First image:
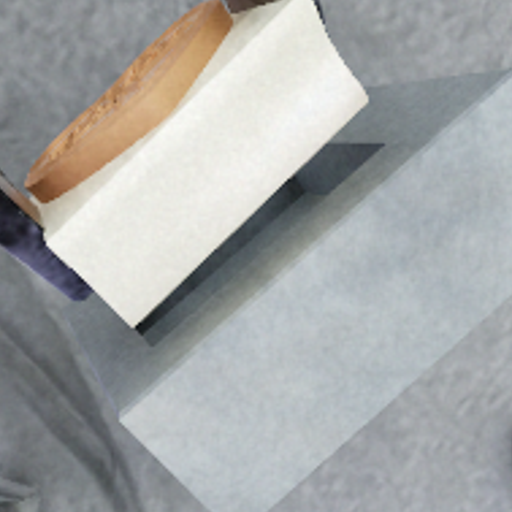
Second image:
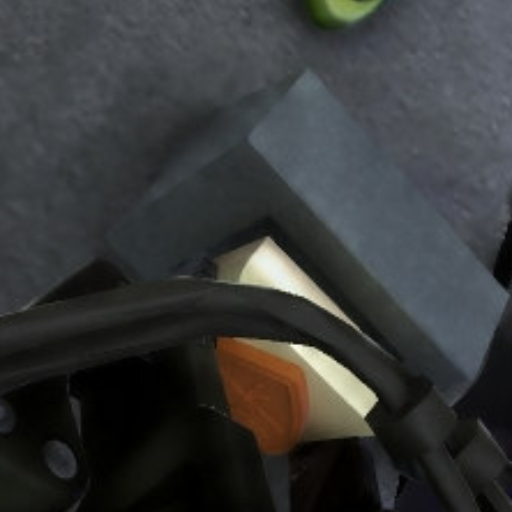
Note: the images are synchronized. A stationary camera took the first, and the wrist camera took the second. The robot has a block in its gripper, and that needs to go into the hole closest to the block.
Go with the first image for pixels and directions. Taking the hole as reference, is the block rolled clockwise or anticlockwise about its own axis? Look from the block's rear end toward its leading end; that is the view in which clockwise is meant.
clockwise
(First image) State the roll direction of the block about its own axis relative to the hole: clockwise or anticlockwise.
clockwise
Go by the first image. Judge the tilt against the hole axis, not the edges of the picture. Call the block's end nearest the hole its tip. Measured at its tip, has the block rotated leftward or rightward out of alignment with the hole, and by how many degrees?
Rightward, 4°
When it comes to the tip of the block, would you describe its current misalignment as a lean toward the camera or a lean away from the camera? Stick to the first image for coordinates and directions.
Away
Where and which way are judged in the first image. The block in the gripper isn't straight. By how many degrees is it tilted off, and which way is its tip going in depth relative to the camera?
2°, tip away from the camera
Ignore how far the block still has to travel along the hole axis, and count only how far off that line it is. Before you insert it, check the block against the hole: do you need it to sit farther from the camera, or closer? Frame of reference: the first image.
Farther
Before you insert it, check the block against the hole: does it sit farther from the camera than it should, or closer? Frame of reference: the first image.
Closer
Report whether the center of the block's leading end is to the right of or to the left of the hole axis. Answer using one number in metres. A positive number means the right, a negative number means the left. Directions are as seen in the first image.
0.0012
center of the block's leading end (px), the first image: (208, 196)
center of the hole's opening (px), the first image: (223, 228)
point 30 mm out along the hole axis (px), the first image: (119, 82)
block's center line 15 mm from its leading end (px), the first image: (152, 126)
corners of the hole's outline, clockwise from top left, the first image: (102, 291), (274, 141), (387, 142), (151, 348)
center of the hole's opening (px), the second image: (279, 312)
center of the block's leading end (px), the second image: (273, 327)
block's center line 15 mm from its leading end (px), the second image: (248, 372)
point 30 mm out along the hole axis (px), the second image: (221, 397)
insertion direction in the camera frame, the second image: [0.48, -0.60, 0.64]
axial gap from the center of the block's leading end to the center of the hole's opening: 0.0071 m
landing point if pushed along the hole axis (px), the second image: (286, 308)
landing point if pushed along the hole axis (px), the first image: (231, 228)
